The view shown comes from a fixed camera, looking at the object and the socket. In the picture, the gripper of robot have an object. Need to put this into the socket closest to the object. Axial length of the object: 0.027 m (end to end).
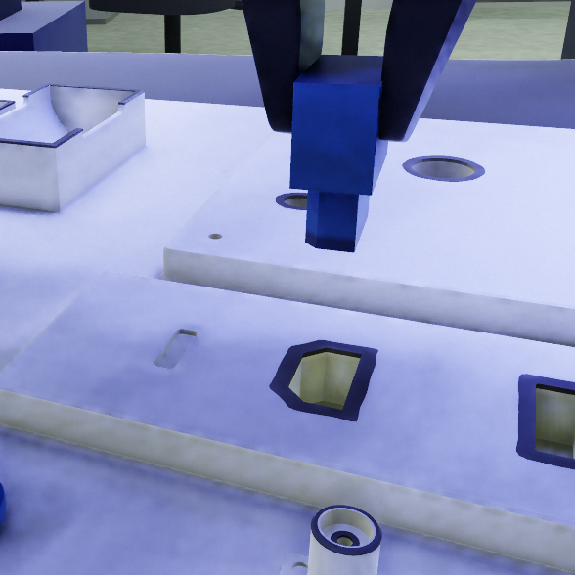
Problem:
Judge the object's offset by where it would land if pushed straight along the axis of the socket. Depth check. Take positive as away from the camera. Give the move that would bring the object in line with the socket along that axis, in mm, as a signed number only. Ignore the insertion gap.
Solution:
-2.9
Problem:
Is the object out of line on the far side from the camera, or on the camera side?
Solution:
On the far side from the camera, 2.9 mm.
